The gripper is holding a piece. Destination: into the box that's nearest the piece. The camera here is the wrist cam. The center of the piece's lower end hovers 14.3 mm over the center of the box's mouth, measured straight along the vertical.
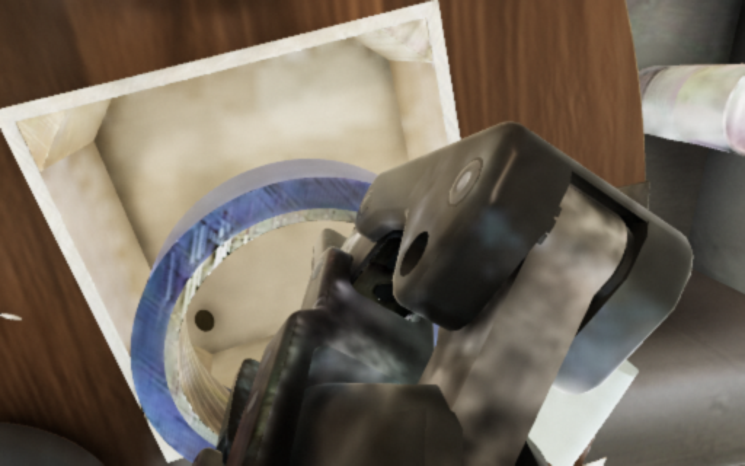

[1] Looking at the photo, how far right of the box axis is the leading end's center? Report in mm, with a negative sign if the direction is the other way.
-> 2.0

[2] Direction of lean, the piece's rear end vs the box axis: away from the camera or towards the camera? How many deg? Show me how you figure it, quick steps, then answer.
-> If it were straight, the piece would be seen about 28° from end-on
It's seen about 28° from end-on
Its rear end leans 28 - 28 = 0°
Answer: 0 degrees

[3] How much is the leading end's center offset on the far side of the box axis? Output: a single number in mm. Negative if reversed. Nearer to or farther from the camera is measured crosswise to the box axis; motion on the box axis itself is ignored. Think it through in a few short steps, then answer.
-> Leading end at [309, 309], box at [290, 252]
Gap along the axis ≈ 14.3 mm
Pushed straight in, it lands at [304, 290]
Its miss has a component of 40.6 px away from the camera
Scale that way ≈ 2.68 px/mm
Offset = 40.6 / 2.68 = 15.1 mm
Answer: 15.1

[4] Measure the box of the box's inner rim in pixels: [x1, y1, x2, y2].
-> [13, 16, 484, 450]

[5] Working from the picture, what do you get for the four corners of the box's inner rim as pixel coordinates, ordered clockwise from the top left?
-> [13, 120], [427, 16], [484, 345], [174, 450]

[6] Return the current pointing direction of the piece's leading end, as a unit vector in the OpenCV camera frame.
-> [-0.24, -0.32, 0.92]
